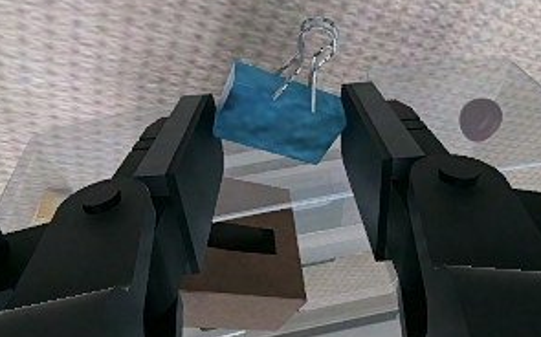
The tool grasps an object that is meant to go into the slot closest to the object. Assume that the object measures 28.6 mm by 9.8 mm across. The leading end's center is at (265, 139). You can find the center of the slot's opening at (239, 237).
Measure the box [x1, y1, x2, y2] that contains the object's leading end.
[210, 112, 316, 166]
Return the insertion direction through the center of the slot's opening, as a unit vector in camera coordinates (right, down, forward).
[-0.40, 0.69, 0.60]
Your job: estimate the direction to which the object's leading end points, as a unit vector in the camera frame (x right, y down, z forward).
[-0.41, 0.69, 0.60]
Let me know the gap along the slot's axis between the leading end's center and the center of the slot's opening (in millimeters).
63.5 mm
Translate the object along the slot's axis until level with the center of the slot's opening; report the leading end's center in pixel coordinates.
(199, 260)
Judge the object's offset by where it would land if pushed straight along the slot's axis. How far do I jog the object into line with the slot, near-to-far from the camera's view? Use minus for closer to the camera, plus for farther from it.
+17.5 mm
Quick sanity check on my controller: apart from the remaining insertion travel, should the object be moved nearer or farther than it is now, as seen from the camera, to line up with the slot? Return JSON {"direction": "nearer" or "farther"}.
{"direction": "farther"}
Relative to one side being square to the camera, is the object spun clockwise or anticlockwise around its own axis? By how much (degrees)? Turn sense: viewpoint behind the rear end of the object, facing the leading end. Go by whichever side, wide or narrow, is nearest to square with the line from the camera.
Anticlockwise, 20.1 degrees
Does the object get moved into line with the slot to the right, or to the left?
right
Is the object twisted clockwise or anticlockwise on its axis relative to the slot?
Clockwise
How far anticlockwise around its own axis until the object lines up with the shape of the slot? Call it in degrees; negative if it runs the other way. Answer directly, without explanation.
3.7
